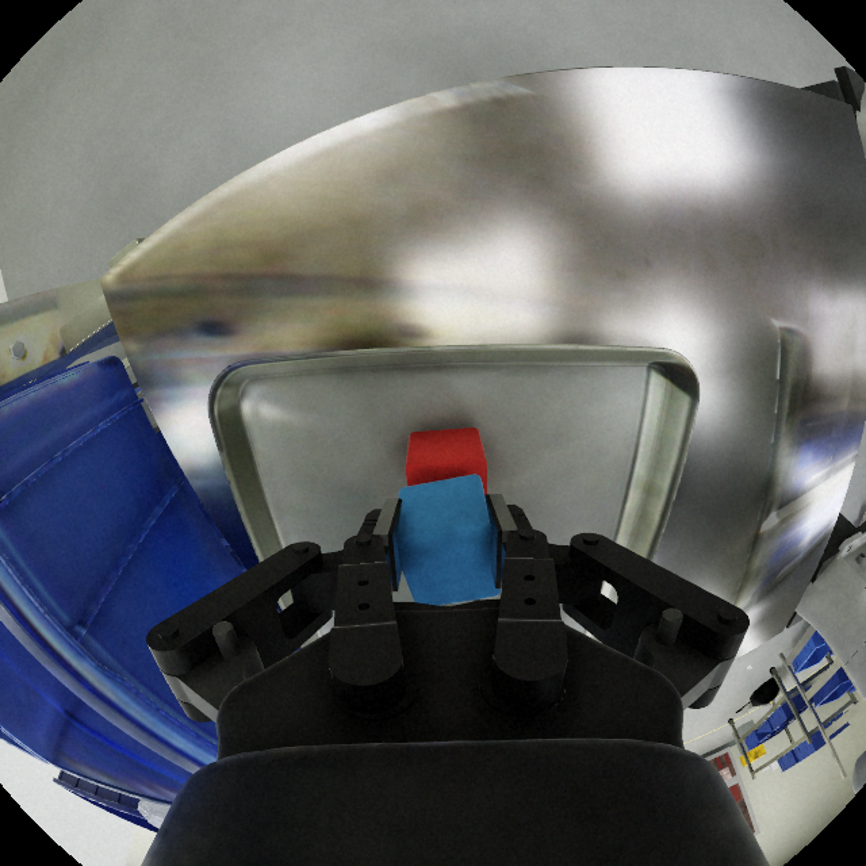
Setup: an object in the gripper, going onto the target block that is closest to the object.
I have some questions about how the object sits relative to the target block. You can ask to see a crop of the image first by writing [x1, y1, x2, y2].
[310, 410, 520, 620]
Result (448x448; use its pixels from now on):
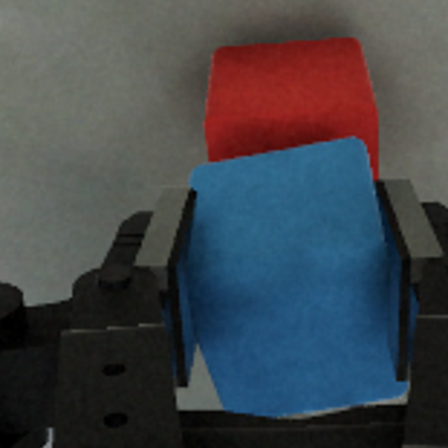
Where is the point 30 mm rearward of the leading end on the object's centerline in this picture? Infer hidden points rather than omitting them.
(297, 326)
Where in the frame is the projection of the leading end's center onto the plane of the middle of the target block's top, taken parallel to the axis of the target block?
(292, 195)
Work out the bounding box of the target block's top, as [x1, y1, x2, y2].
[203, 110, 378, 269]
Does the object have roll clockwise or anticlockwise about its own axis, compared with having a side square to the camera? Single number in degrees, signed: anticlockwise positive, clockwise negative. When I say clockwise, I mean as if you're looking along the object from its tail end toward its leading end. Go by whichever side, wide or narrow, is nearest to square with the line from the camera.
+10
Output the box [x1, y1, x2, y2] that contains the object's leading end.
[189, 130, 388, 304]
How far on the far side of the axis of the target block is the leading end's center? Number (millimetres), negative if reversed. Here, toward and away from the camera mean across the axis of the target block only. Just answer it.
-0.2
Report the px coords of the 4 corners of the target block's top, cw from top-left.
(203, 123), (377, 110), (378, 258), (224, 269)
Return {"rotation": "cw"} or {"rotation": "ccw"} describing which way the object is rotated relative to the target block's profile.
{"rotation": "ccw"}
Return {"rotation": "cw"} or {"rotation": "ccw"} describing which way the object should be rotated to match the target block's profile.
{"rotation": "cw"}
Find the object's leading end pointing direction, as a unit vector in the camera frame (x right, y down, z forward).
[0.01, -0.41, 0.91]
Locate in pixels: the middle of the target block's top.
(296, 195)
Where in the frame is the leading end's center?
(294, 224)
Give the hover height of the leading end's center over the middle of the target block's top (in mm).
10.1 mm
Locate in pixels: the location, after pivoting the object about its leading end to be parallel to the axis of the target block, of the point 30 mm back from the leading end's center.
(299, 328)
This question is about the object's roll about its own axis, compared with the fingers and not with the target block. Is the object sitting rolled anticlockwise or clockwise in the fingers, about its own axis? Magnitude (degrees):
anticlockwise, 10°
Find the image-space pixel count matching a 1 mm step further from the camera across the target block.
3.8
